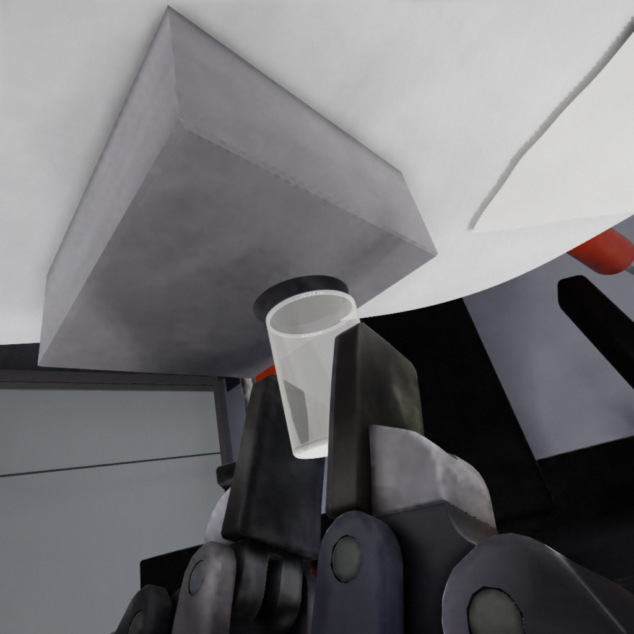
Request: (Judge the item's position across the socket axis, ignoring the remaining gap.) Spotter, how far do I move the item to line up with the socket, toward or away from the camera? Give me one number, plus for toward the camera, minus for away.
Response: +3.4 mm
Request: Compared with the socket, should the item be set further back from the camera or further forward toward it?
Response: Further forward
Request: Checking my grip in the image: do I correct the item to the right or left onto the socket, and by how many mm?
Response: Left, 1.8 mm
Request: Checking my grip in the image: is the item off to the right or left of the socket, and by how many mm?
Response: Right, 1.8 mm
